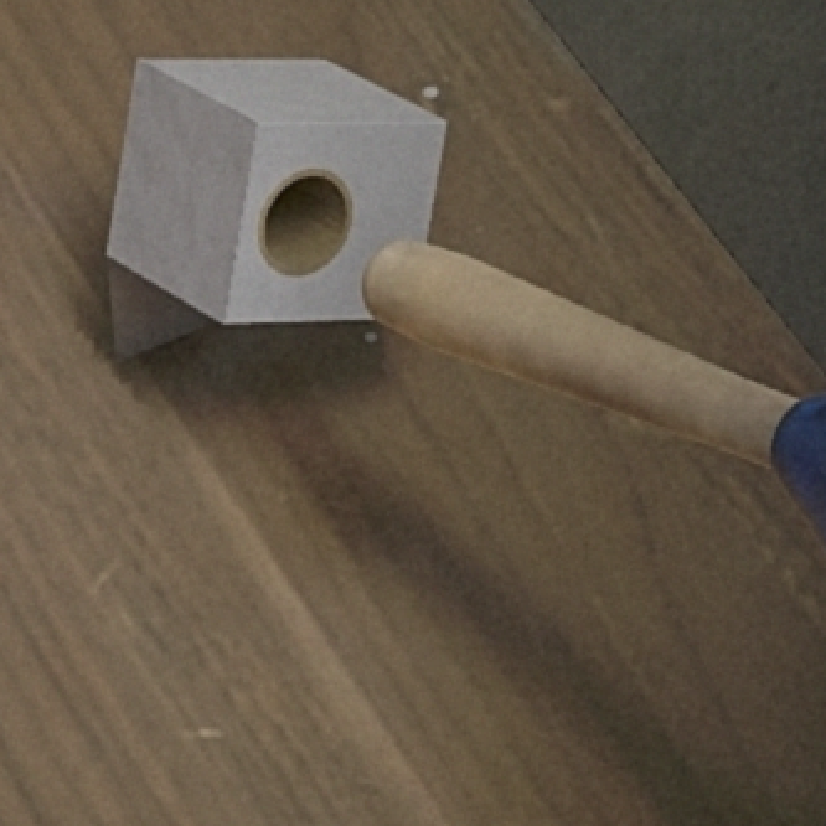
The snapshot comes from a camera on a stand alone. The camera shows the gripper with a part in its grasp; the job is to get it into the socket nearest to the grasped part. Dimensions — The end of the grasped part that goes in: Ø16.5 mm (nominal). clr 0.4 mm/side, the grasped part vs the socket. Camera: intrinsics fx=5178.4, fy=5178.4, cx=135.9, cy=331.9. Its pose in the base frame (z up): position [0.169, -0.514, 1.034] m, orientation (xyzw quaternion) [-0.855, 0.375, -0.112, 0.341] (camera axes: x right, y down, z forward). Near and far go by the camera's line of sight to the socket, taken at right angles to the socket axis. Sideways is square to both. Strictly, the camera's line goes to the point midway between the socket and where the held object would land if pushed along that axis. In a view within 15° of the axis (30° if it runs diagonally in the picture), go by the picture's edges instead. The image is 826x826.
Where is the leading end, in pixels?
[386, 277]
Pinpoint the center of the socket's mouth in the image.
[305, 222]
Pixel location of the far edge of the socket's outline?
[339, 241]
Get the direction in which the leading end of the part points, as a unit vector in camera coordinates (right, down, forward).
[-0.62, -0.27, 0.74]
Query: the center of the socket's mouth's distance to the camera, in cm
91.2 cm
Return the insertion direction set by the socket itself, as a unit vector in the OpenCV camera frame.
[-0.52, -0.32, 0.79]
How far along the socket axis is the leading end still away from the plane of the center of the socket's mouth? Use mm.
32 mm
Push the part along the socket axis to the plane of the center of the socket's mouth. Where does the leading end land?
[283, 220]
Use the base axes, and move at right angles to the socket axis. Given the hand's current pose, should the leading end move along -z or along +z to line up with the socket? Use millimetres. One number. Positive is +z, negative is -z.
-3
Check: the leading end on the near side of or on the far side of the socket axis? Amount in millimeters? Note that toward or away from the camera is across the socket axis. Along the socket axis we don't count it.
near side, 5 mm
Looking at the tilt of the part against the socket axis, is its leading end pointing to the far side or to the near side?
near side
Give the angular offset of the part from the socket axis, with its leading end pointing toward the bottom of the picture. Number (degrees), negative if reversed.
5
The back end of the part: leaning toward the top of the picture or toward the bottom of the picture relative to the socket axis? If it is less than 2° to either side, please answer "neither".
up
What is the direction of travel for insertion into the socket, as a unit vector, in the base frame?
[0.17, 0.92, -0.34]
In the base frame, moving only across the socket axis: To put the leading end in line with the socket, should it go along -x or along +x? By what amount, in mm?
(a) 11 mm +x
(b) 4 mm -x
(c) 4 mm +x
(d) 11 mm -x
c
